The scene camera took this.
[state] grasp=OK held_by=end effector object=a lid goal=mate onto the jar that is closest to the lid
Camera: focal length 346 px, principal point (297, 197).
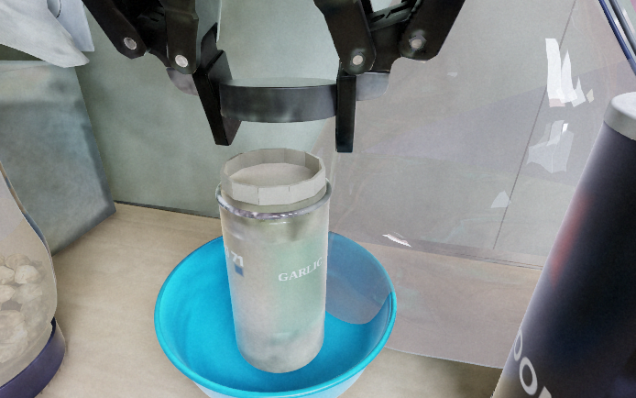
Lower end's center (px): (280, 111)
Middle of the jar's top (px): (273, 165)
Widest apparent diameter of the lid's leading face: 118 px
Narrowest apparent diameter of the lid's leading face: 20 px
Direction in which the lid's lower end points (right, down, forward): [0.00, 0.92, 0.39]
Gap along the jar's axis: 19 mm
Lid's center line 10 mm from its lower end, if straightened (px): (279, 87)
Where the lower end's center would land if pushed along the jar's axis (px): (281, 153)

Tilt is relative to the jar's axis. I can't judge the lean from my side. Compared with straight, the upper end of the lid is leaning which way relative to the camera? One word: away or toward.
away

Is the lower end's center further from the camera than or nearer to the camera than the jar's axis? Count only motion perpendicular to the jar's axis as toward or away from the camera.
Further

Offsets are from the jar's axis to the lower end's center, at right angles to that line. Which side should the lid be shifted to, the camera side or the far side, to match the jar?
The camera side, 14 mm.
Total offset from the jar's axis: 14 mm
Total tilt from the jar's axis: 4.4°
